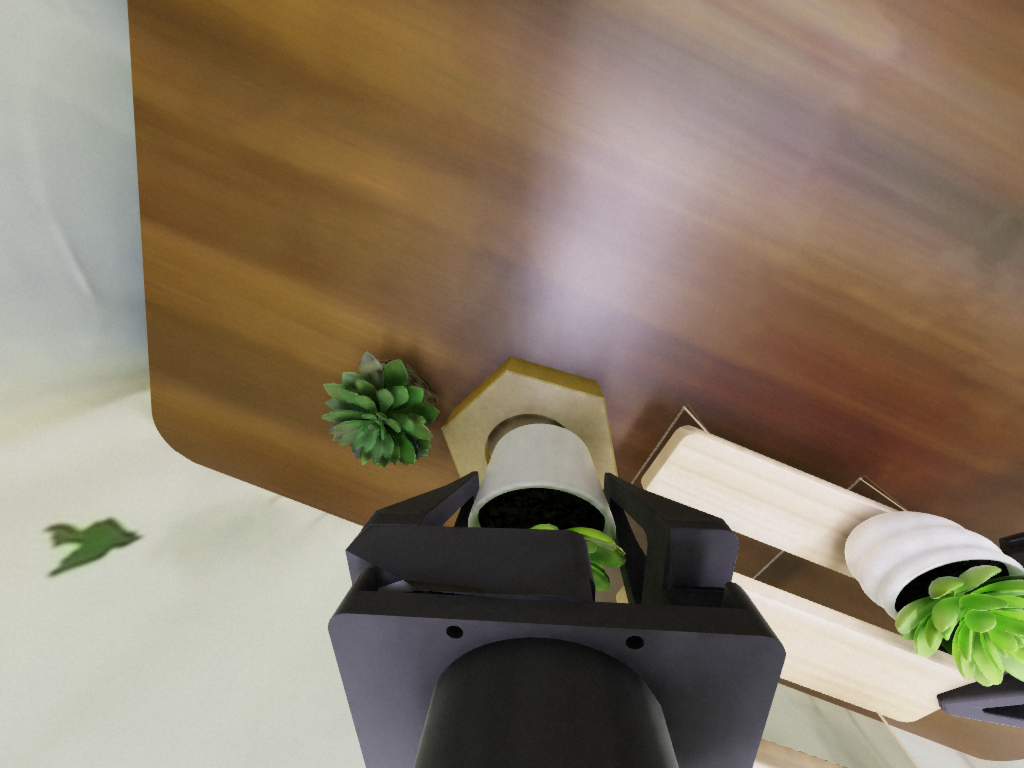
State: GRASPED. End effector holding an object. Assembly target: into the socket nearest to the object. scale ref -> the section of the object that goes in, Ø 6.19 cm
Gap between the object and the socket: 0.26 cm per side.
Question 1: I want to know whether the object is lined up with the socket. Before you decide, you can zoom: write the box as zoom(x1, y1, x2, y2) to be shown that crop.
zoom(380, 300, 680, 600)
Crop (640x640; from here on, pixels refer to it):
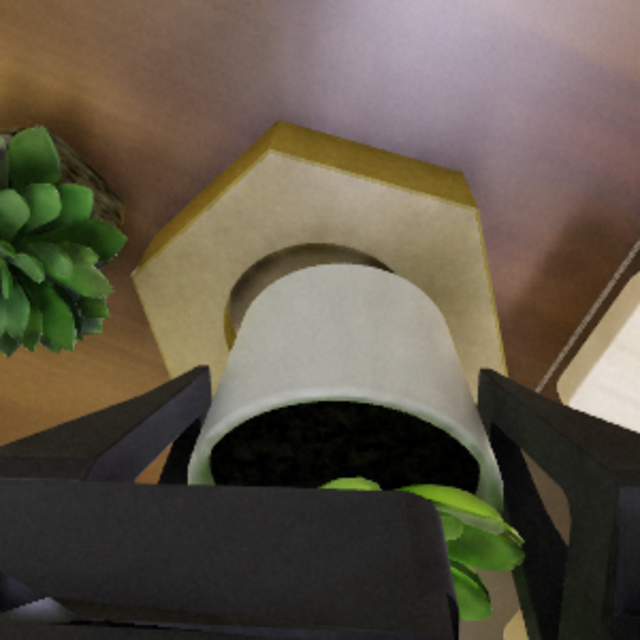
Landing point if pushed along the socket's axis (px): (344, 287)
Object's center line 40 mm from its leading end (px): (342, 462)
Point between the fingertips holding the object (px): (342, 388)
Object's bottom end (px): (343, 343)
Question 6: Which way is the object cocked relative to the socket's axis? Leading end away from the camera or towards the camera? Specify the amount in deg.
Towards, 7.5°
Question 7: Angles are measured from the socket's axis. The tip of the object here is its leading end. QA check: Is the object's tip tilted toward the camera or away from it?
The tip is tilted 7.5° toward the camera.
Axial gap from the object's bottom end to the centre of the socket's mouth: 31 mm
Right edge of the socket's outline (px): (420, 337)
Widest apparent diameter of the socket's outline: 197 px
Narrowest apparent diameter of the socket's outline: 165 px
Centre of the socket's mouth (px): (320, 330)
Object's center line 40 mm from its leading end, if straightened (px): (341, 446)
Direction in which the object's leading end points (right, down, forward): [0.09, -0.49, 0.87]
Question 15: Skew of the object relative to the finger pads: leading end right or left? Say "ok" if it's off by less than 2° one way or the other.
ok
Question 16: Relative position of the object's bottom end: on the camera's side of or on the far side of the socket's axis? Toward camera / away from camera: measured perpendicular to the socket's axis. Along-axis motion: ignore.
Camera's side
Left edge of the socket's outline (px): (223, 324)
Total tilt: 7.6°
